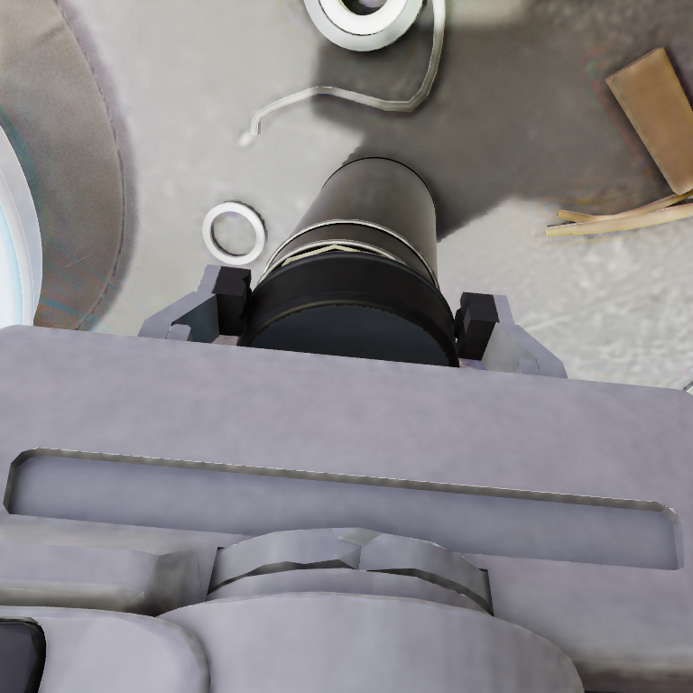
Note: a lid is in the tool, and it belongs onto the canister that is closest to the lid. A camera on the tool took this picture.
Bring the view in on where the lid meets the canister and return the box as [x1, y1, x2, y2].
[170, 120, 590, 540]
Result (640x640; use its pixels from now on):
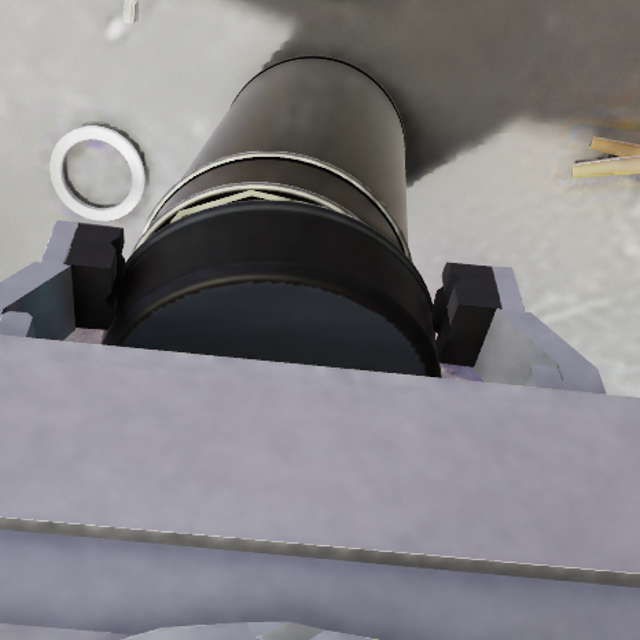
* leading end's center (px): x=269, y=337
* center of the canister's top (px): x=261, y=326
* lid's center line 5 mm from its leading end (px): x=269, y=350
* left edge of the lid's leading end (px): x=106, y=308
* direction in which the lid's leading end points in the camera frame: [0.02, -0.69, 0.73]
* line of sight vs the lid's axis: 43°
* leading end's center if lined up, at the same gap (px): x=255, y=349
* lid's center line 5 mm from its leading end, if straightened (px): x=267, y=346
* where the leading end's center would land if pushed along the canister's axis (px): x=276, y=314
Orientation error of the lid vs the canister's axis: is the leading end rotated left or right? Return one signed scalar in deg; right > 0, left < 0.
-9
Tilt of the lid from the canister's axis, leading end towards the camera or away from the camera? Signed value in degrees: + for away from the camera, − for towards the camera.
-13
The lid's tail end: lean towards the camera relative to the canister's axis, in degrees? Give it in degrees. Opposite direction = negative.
-13
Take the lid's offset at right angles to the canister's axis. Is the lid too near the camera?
Yes
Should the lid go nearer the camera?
No
